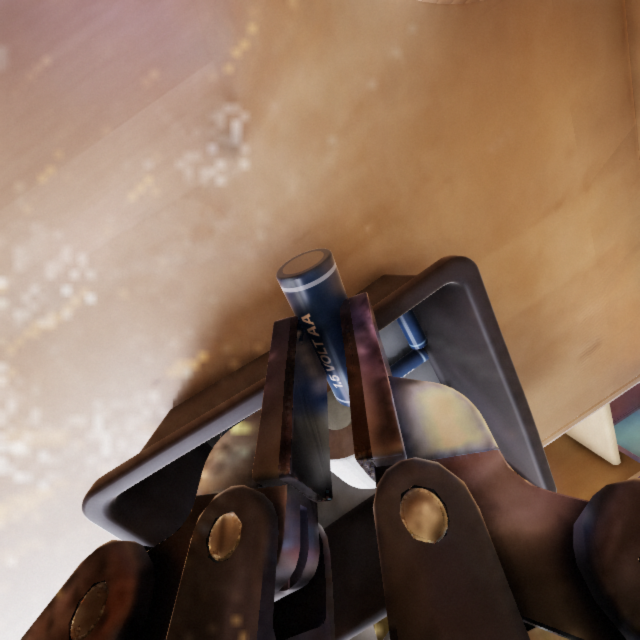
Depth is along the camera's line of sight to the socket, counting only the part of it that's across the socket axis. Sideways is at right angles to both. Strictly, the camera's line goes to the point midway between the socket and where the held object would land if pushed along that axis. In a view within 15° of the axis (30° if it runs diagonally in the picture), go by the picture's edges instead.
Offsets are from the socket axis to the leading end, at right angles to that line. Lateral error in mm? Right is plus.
8.2 mm

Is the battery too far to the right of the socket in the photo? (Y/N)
Y

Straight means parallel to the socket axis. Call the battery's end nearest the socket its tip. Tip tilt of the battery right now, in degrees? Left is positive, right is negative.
+8.7°

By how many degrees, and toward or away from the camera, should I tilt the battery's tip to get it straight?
1.6 degrees, away from the camera.

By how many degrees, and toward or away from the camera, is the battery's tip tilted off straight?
1.6 degrees, toward the camera.
